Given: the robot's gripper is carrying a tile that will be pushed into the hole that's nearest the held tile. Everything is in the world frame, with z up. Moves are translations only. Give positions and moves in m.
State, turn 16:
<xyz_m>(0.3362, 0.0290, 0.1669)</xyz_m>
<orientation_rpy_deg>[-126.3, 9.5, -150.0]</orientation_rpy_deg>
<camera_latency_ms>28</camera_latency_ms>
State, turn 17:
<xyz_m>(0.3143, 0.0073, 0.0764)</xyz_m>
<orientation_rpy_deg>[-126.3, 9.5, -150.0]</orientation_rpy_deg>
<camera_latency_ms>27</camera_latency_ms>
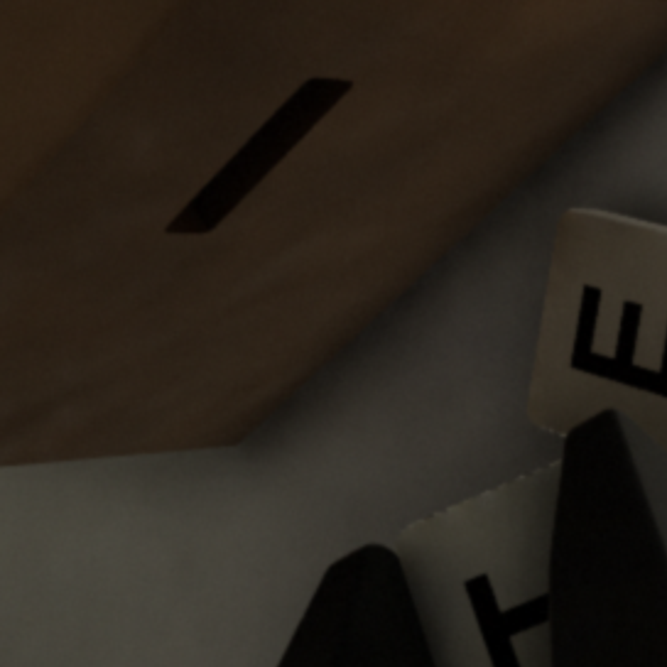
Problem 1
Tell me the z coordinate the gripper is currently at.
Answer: 0.0764
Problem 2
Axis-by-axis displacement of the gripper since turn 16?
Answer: (-0.0219, -0.0217, -0.0905)
